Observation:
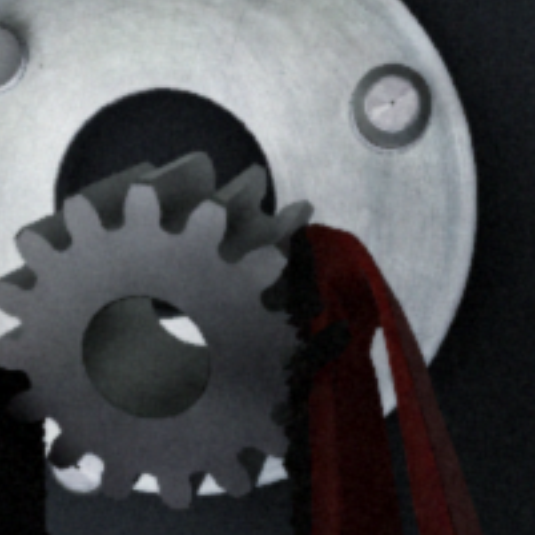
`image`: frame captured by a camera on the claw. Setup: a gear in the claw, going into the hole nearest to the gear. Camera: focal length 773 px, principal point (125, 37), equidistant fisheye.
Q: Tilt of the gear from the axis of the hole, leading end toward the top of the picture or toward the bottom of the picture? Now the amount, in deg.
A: 8° up
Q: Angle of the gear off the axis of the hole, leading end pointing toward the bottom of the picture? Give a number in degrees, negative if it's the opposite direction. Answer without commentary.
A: -8
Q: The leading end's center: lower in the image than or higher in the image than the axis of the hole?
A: lower
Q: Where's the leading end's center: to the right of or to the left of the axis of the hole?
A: right
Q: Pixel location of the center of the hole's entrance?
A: (159, 204)
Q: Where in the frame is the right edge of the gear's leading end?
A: (348, 298)
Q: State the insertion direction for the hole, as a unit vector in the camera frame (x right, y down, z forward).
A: [0.32, 0.16, 0.93]
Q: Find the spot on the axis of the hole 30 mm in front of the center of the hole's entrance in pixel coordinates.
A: (114, 211)
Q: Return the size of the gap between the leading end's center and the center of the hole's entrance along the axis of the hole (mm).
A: 55.1
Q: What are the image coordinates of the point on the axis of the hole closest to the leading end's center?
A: (60, 219)
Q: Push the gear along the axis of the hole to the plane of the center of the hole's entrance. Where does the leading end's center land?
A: (259, 253)
